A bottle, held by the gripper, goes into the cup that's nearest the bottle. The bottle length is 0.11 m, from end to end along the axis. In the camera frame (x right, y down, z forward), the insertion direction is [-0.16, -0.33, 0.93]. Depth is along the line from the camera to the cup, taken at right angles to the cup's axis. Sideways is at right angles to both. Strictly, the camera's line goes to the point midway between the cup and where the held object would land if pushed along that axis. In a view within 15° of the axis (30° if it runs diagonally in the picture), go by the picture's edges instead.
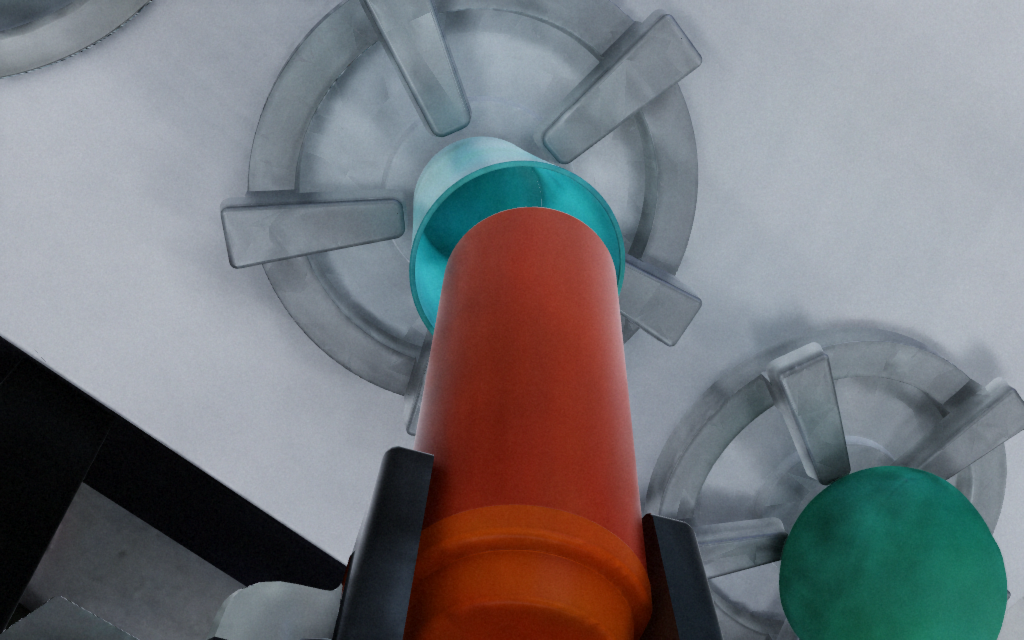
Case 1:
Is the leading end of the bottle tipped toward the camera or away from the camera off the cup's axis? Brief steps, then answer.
Leading end at (529, 283)
50 mm back along its center line: (537, 432)
If it were straight, that would be at (586, 379)
The difference has a component of 25.5 px away from the camera
At about 5.7 px/mm, that's 25.5 / 5.7 = 4.5 mm
Its back end leans asin(4.5 / 50) = 5° that way, so its leading end points toward the camera
Final answer: Toward

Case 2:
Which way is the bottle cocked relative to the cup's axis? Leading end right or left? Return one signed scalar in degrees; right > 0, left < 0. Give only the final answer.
+13

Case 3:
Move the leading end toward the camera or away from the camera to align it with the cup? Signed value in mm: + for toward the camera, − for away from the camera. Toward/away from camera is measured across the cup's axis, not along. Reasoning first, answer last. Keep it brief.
Leading end at (529, 283), cup at (519, 270)
Gap along the axis ≈ 16.2 mm
Pushed straight in, it lands at (516, 261)
Its miss has a component of 8.9 px toward the camera
Scale that way ≈ 4.3 px/mm
Offset = 8.9 / 4.3 = 2.1 mm
Final answer: -2.1
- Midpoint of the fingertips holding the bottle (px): (522, 538)
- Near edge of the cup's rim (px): (467, 181)
